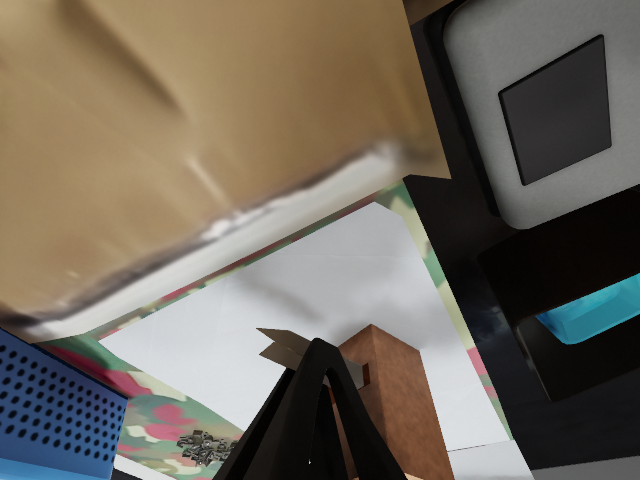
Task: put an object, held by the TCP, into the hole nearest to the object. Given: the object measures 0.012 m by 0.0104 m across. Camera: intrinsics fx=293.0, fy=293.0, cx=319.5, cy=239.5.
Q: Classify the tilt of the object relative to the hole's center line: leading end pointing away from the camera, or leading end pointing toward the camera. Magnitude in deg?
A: 0°

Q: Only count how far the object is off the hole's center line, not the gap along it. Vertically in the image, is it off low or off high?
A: Low

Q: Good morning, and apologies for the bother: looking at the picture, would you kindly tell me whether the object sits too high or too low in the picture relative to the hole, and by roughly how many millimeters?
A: Too low, by 2.4 mm

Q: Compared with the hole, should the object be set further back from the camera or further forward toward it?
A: Further back

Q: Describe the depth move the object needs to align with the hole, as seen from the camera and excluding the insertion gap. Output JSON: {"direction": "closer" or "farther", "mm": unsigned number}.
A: {"direction": "farther", "mm": 5.0}

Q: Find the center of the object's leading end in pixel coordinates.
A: [355, 380]

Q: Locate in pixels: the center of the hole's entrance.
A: [360, 377]

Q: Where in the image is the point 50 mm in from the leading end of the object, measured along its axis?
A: [270, 341]

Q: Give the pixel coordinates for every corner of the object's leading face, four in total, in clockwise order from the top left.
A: [346, 375], [362, 365], [364, 386], [347, 395]

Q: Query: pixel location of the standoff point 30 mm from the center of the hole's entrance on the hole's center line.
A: [315, 356]

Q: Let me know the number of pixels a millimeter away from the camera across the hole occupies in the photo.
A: 1.2

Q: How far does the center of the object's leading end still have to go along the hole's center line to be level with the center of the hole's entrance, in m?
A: 0.0067 m

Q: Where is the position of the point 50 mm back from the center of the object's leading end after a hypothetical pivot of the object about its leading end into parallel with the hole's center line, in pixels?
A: [270, 341]

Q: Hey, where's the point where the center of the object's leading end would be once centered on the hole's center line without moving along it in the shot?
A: [351, 373]

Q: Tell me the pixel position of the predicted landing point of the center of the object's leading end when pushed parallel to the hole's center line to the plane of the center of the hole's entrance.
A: [364, 385]
